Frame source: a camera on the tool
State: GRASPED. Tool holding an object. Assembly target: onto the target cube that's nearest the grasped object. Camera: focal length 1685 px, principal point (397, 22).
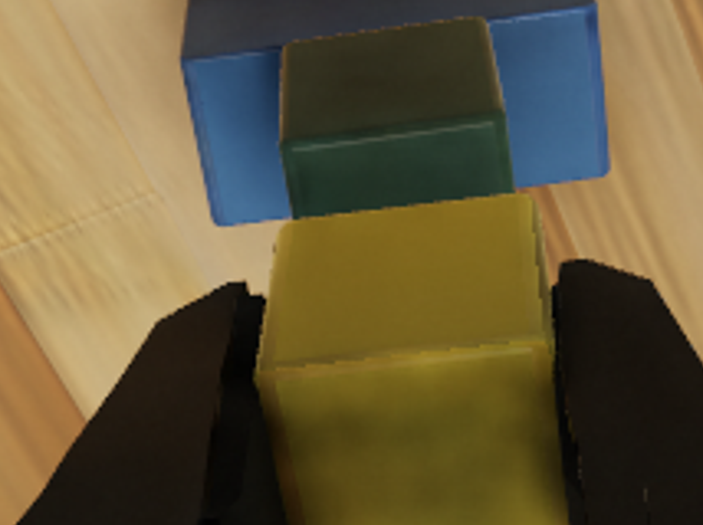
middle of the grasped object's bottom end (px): (424, 314)
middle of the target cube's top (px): (407, 229)
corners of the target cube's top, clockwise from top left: (276, 144), (506, 112), (529, 310), (313, 340)
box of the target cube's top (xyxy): [276, 112, 529, 340]
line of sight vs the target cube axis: 32°
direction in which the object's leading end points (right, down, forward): [0.02, -0.41, 0.91]
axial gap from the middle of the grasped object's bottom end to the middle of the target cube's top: 24 mm
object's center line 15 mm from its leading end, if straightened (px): (432, 395)
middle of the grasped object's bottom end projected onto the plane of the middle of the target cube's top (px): (412, 206)
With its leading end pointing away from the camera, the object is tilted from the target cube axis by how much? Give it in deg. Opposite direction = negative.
+1
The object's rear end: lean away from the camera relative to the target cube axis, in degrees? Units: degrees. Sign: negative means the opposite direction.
-1
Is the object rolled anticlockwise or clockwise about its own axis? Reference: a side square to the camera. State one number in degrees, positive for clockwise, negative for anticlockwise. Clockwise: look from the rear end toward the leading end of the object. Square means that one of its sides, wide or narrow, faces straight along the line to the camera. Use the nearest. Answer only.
-9
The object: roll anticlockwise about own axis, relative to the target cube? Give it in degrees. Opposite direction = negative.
+1
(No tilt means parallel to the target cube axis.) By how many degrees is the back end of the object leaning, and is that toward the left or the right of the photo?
4°, toward the left.
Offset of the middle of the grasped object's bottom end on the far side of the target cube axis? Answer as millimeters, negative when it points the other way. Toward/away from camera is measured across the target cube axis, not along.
-3
